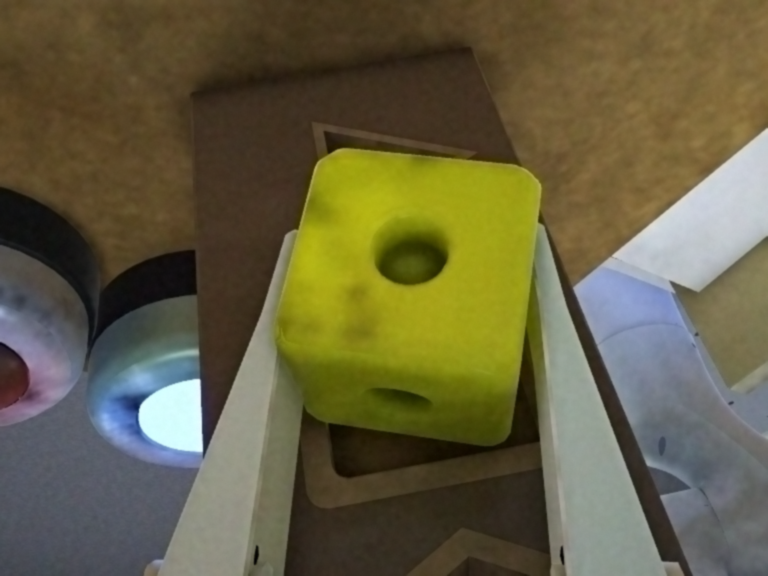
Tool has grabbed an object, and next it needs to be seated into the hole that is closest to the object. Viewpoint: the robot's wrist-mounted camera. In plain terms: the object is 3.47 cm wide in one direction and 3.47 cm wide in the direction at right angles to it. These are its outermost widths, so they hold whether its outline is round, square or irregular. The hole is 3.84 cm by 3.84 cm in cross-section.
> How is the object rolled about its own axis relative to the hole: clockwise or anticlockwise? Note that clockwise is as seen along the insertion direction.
Clockwise
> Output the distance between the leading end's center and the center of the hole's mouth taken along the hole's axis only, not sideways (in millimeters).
6.9
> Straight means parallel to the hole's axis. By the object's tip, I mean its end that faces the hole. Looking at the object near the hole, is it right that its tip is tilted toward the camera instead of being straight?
No
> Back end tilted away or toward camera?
toward
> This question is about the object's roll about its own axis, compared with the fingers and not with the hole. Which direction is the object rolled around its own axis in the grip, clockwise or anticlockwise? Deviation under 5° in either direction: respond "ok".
Clockwise
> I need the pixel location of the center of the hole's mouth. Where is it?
(423, 368)
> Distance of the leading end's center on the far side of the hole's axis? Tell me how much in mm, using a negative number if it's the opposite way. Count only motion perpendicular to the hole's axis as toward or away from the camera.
0.3
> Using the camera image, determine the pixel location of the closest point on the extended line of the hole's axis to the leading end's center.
(421, 346)
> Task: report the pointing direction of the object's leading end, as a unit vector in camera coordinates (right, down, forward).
[0.08, 0.46, 0.89]
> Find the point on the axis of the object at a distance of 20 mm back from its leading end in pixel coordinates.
(415, 294)
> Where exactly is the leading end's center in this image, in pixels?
(421, 345)
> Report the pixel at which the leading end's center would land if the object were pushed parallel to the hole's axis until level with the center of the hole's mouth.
(422, 367)
